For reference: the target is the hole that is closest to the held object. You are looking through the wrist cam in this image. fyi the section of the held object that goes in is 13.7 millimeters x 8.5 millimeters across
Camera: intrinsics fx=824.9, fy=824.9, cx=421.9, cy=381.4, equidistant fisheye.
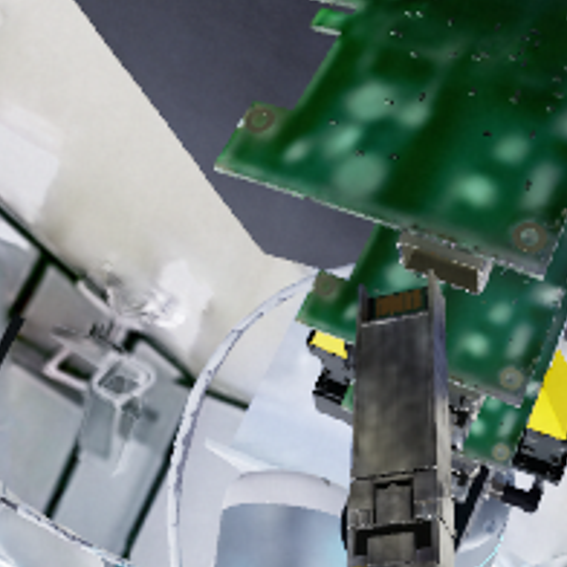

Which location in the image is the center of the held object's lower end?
(401, 288)
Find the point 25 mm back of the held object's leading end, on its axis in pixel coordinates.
(401, 405)
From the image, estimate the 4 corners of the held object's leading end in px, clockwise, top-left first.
(357, 280), (432, 265), (445, 296), (372, 310)
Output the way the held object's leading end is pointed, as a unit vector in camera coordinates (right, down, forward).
[-0.01, -0.81, 0.58]
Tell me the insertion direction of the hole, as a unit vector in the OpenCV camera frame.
[0.39, -0.88, 0.26]
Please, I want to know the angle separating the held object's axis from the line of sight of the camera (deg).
47.8°
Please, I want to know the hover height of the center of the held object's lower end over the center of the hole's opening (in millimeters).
4.3 mm
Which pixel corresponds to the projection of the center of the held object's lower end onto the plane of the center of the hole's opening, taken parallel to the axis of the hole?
(411, 268)
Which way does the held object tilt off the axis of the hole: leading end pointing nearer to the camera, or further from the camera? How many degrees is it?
further, 24.1°
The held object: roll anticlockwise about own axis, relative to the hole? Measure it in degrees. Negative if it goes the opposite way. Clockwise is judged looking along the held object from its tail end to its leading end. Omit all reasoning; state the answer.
+15.5
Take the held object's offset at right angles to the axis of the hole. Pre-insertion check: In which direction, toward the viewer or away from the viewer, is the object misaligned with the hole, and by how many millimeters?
Away from the viewer, 5.5 mm
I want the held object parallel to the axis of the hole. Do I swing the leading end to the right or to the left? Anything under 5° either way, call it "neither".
right
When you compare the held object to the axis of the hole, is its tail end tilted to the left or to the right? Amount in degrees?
right, 18.6°
